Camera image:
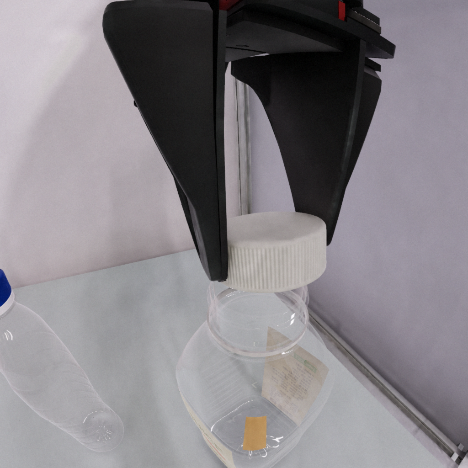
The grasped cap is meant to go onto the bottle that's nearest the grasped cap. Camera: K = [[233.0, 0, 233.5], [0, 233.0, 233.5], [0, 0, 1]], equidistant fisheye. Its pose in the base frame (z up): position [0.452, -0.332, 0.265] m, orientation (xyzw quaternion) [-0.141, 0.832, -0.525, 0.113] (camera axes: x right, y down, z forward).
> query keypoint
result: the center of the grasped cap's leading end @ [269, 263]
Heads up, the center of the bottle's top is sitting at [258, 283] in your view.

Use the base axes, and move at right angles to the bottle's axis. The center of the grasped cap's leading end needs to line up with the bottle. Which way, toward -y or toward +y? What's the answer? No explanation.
+y
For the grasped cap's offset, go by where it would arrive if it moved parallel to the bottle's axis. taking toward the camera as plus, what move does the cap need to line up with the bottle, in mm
+4.6 mm
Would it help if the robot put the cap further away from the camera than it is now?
No
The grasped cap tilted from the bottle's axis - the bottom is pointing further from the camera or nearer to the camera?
nearer
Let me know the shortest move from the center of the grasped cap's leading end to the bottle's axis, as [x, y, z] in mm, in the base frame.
[2.8, 5.4, 0.0]
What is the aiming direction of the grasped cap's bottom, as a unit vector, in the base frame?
[-0.12, 0.11, -0.99]
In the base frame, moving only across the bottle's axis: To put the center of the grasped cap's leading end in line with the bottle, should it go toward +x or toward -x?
+x
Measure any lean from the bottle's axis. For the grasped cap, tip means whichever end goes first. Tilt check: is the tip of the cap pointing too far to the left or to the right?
right
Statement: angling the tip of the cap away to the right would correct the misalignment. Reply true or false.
false
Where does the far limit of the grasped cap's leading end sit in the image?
[269, 244]
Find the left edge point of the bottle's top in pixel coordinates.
[209, 281]
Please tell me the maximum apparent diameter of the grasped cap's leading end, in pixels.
113
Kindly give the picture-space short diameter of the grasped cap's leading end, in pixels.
49
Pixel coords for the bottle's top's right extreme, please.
[307, 283]
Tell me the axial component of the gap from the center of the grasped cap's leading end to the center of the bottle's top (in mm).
6.0
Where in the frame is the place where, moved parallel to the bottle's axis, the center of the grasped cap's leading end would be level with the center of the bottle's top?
[269, 276]
